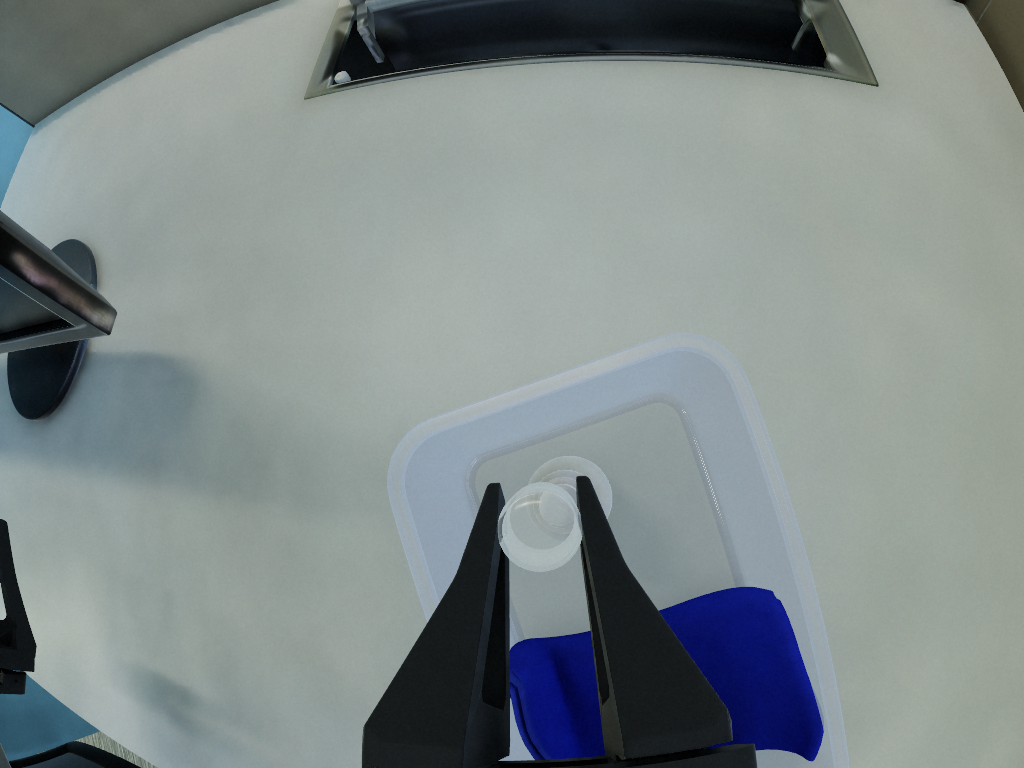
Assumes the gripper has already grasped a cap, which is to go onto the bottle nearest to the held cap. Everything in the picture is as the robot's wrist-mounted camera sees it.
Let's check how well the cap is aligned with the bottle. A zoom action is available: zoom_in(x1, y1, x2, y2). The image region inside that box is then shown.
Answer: zoom_in(470, 410, 610, 550)
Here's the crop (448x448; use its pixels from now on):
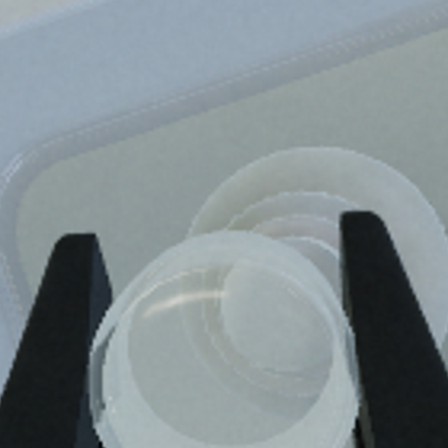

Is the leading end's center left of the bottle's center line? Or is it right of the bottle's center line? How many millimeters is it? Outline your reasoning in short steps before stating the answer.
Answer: Leading end at (231,345), bottle at (287,304)
Gap along the axis ≈ 12.4 mm
Pushed straight on, it lands at (245,335)
Its miss has a component of 42.0 px left
Scale that way ≈ 9.93 px/mm
Offset = 42.0 / 9.93 = 4.2 mm
Answer: 4.2 mm left

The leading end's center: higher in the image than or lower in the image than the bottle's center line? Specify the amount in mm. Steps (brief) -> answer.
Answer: Leading end at (231,345), bottle at (287,304)
Gap along the axis ≈ 12.4 mm
Pushed straight on, it lands at (245,335)
Its miss has a component of 30.8 px down in the image
Scale that way ≈ 9.87 px/mm
Offset = 30.8 / 9.87 = 3.1 mm
Answer: 3.1 mm lower

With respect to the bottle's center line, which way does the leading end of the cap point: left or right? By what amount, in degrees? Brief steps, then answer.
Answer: Leading end at (231,345)
20 mm back along its center line: (225,375)
If it were straight, that would be at (203,364)
The difference has a component of 22.1 px right
At about 12.29 px/mm, that's 22.1 / 12.29 = 1.8 mm
Its tail end leans asin(1.8 / 20) = 5° that way, so its leading end points left
Answer: 5 deg left

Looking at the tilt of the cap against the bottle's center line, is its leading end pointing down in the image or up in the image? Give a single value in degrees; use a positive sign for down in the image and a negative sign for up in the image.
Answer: -3

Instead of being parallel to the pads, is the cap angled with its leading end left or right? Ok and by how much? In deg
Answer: 0 deg

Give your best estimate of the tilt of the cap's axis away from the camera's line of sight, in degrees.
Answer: 7

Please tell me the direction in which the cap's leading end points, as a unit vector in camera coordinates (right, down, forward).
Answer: [0.08, 0.14, 0.99]

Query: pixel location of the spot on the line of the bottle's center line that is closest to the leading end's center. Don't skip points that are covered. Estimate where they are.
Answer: (276,311)
